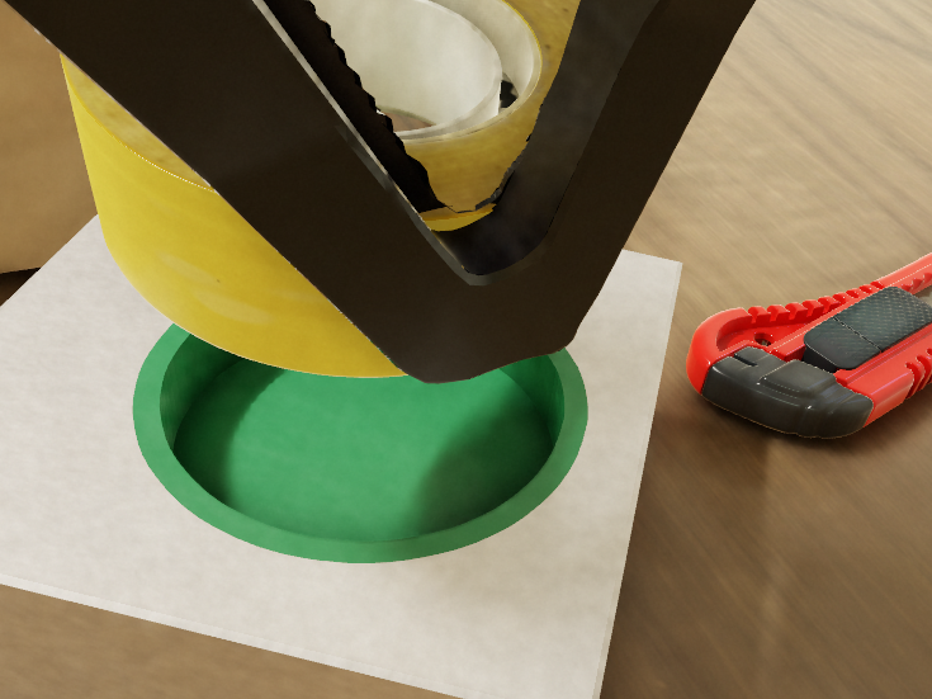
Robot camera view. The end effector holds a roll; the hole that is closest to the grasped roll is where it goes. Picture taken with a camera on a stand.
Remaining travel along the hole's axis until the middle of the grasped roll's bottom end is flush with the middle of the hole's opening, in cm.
3.5 cm
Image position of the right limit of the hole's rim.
(563, 389)
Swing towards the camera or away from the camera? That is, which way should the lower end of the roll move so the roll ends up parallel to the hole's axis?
Towards
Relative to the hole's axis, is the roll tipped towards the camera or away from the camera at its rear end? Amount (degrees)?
Towards, 7°
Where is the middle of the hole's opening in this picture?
(368, 387)
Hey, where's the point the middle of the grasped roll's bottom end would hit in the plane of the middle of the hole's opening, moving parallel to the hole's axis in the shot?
(364, 422)
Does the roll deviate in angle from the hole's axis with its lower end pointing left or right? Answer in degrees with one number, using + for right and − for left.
-1
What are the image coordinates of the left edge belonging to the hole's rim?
(158, 386)
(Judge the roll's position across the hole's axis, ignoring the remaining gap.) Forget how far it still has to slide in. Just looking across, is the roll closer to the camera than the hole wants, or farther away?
closer
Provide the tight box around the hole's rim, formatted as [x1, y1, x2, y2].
[161, 272, 563, 541]
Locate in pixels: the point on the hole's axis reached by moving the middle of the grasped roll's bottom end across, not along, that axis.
(367, 165)
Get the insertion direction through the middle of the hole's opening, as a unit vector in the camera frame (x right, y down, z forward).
[-0.13, 0.71, 0.70]
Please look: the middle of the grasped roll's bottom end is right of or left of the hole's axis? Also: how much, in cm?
Left, 0.1 cm
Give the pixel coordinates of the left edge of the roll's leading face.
(99, 184)
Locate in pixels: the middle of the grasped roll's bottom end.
(362, 198)
